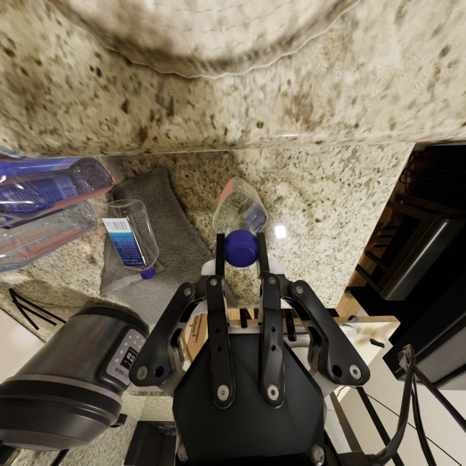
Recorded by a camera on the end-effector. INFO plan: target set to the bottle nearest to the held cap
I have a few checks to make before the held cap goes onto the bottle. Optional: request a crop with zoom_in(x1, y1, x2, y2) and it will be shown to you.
zoom_in(190, 200, 290, 300)
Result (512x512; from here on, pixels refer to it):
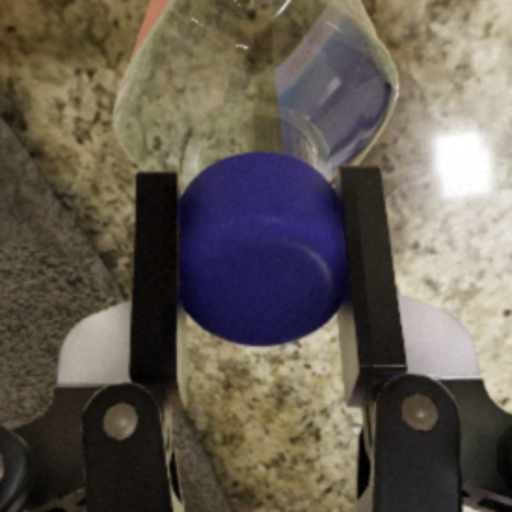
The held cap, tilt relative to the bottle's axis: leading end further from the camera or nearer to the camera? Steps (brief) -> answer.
Leading end at (258, 221)
20 mm back along its center line: (262, 292)
If it were straight, that would be at (261, 287)
The difference has a component of 5.1 px further from the camera
At about 4.76 px/mm, that's 5.1 / 4.76 = 1.1 mm
Its tail end leans asin(1.1 / 20) = 3° that way, so its leading end points nearer to the camera
=> Nearer
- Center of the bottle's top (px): (258, 207)
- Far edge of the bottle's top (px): (261, 260)
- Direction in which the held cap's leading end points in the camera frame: [0.01, -0.53, 0.85]
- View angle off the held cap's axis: 36°
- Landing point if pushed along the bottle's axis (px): (257, 206)
